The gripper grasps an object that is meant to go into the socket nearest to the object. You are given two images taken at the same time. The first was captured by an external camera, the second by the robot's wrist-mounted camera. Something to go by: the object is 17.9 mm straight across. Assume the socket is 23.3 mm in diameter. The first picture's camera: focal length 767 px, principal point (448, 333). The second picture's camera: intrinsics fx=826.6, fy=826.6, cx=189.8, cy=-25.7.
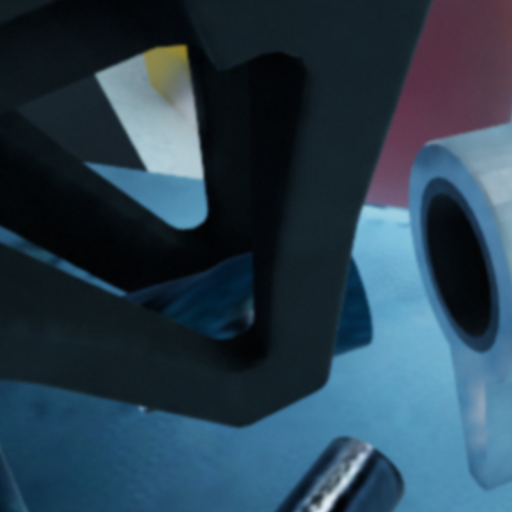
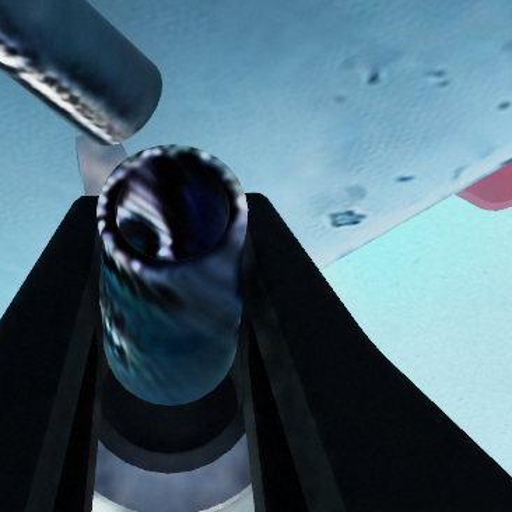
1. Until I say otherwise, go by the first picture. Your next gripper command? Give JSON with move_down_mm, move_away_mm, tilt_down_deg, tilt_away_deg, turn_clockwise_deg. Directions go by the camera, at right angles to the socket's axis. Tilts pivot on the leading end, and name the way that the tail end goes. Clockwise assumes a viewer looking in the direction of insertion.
{"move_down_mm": 1.4, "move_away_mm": 1.8, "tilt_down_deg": -2, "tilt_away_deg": -1, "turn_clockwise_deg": 0}
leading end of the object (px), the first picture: (350, 287)
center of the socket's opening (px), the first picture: (456, 266)
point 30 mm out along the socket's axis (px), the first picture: (270, 320)
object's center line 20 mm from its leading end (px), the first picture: (216, 329)
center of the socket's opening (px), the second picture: (169, 367)
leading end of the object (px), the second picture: (170, 335)
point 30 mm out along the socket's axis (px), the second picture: (174, 278)
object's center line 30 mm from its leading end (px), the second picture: (172, 218)
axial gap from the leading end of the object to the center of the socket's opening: 18 mm
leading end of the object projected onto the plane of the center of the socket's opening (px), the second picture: (168, 383)
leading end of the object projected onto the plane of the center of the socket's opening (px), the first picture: (458, 257)
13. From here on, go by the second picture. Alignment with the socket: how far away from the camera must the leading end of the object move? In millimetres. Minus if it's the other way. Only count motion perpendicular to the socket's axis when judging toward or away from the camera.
2
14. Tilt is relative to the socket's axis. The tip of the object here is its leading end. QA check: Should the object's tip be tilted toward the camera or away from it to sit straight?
The tip should be tilted 2° away from the camera.
